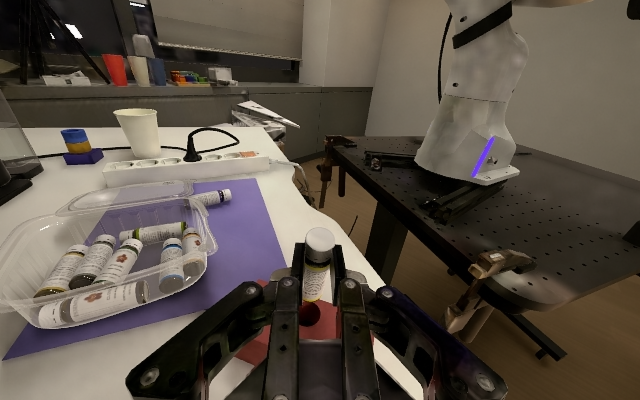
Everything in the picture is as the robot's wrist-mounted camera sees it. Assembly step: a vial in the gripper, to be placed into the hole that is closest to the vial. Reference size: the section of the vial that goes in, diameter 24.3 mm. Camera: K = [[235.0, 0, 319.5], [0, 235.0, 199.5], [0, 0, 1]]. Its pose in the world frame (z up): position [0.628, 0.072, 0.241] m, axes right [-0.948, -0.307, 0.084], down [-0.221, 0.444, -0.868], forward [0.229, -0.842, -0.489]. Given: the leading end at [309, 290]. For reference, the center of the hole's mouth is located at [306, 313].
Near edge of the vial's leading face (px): [308, 303]
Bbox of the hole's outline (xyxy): [293, 301, 320, 326]
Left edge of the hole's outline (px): [292, 312]
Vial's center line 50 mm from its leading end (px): [315, 260]
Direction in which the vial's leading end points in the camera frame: [-0.12, 0.72, 0.69]
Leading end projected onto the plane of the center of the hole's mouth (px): [308, 304]
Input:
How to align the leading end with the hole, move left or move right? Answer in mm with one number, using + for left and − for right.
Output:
0.8
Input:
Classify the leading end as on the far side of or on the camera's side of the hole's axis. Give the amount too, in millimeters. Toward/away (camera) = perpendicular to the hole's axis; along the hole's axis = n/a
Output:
Far side, 9.6 mm
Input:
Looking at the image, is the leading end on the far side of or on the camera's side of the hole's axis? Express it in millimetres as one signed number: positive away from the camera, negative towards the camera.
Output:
9.6
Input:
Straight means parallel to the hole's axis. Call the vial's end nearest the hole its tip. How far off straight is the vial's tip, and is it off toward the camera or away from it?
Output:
14°, away from the camera
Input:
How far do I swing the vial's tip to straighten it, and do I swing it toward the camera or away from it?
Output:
14°, toward the camera
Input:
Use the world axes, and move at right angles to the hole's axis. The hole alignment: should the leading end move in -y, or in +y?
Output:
+y
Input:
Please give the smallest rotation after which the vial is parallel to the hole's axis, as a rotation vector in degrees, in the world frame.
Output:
[13, 7, 0]
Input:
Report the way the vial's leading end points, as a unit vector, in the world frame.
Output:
[0.12, -0.22, -0.97]
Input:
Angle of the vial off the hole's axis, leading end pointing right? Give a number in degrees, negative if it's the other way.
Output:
-3
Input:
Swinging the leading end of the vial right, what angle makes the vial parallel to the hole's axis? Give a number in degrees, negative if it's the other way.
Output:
3
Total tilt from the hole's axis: 15°
